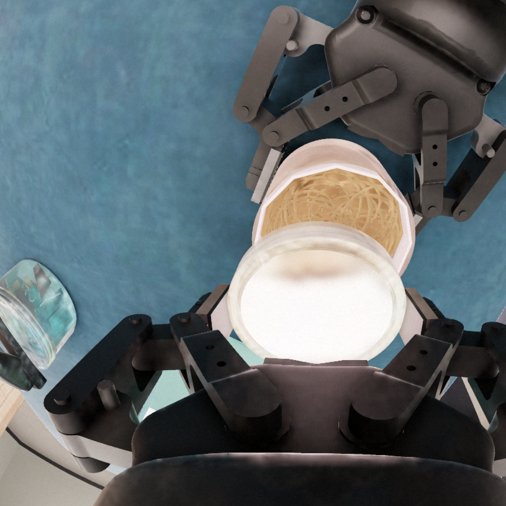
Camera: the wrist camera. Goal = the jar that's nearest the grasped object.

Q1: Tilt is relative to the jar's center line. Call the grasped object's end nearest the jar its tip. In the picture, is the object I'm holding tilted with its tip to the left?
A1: No

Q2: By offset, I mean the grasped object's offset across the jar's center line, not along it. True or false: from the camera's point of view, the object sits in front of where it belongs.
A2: False

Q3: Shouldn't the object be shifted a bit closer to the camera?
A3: Yes

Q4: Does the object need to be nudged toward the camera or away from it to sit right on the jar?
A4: Toward it

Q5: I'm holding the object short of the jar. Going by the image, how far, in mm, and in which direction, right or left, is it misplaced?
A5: 9 mm, left
